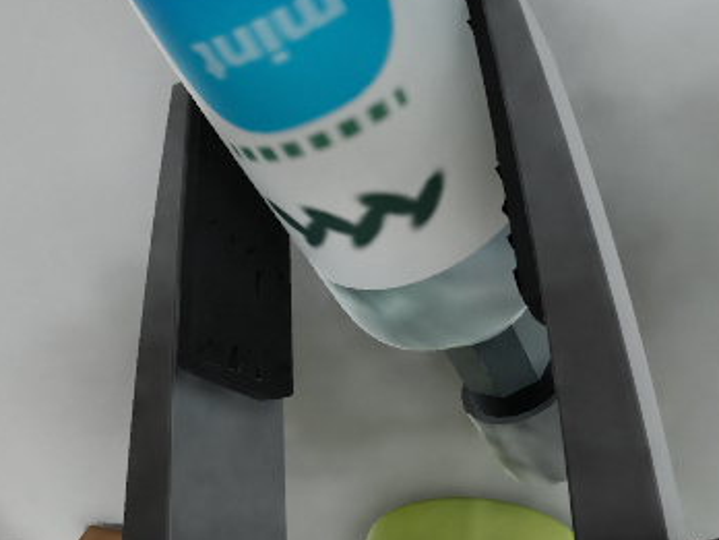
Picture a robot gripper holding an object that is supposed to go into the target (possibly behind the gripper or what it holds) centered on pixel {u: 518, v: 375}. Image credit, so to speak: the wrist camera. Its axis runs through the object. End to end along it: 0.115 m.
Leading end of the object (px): [506, 356]
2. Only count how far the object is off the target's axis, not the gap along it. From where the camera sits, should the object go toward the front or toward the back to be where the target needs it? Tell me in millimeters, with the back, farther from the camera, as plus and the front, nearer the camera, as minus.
-1.5 mm
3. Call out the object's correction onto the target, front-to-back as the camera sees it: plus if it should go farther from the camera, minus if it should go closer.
-1.5 mm
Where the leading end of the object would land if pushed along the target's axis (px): [515, 371]
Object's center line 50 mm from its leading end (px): [399, 165]
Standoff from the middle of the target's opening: 4.6 mm
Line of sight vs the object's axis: 42 degrees
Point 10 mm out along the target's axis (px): [499, 341]
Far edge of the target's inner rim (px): [502, 346]
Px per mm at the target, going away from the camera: 3.3
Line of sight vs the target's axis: 48 degrees
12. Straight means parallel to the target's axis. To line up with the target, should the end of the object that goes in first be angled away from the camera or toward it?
toward
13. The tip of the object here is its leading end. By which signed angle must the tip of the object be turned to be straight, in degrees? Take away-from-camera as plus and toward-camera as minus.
-8°
